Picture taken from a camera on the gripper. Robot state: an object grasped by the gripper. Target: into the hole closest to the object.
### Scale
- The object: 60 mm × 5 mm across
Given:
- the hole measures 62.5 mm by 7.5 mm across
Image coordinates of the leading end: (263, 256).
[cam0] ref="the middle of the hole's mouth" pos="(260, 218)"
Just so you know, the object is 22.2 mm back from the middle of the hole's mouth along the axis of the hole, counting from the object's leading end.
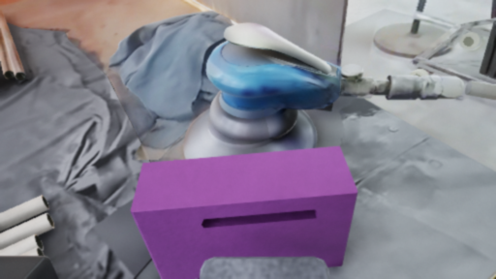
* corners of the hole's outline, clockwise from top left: (199, 219), (318, 209), (317, 218), (202, 228)
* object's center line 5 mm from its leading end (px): (264, 267)
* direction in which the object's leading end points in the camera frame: [0.01, -0.77, 0.63]
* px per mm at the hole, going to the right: 1.9
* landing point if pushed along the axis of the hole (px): (260, 218)
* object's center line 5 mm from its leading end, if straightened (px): (264, 266)

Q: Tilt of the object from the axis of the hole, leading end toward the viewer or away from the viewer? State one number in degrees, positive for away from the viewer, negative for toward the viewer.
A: -10.4

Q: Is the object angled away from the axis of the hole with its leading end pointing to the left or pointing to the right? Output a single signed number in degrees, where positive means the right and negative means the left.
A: 4.8

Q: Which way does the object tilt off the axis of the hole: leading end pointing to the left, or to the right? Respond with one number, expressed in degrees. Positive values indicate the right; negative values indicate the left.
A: 4.8
